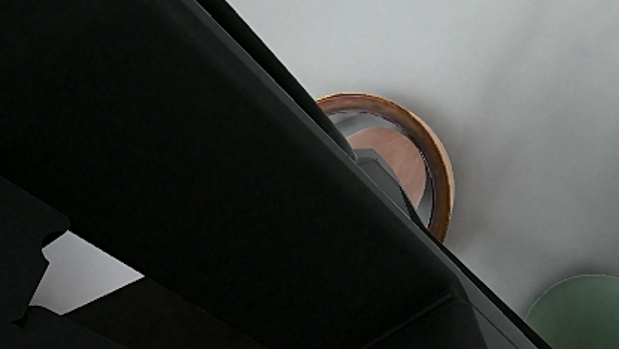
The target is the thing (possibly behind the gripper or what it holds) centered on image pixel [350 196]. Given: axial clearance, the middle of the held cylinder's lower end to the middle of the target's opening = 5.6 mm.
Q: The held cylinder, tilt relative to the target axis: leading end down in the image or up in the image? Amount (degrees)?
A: up, 7 degrees
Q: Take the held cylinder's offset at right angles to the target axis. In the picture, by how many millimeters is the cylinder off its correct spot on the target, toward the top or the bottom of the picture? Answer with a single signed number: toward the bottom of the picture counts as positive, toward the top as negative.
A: -10.2 mm
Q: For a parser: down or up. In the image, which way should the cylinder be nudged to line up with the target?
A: down
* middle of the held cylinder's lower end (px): [378, 175]
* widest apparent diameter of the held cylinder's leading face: 98 px
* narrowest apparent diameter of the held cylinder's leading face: 92 px
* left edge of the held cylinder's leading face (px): [332, 174]
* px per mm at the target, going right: 2.1
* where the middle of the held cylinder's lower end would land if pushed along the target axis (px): [380, 174]
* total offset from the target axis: 17.4 mm
